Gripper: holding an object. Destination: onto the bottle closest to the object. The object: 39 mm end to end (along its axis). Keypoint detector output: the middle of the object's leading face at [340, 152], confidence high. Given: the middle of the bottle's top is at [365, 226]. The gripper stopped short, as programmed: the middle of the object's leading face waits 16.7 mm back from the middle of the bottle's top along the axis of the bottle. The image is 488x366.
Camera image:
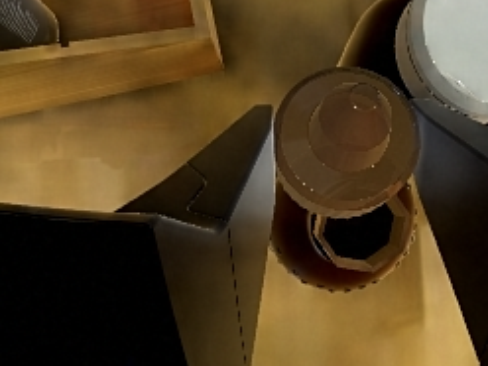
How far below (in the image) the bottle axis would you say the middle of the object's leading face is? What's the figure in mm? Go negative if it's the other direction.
-18.6

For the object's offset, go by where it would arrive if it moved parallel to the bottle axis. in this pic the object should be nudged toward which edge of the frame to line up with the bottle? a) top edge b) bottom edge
b

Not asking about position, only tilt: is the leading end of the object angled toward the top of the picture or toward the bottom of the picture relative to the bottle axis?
Down

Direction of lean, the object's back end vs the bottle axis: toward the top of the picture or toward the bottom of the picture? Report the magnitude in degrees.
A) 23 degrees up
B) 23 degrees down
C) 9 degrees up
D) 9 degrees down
C

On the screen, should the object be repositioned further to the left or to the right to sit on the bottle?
It should be repositioned further to the right.

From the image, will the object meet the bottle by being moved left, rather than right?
No

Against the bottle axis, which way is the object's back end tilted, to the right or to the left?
Left

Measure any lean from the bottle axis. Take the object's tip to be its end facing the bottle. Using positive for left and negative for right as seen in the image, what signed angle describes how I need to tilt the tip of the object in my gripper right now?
2°
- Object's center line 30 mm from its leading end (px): [357, 113]
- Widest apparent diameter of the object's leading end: 133 px
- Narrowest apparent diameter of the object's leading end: 128 px
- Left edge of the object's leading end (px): [272, 153]
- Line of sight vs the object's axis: 14 degrees
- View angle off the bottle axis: 11 degrees
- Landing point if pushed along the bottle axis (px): [331, 157]
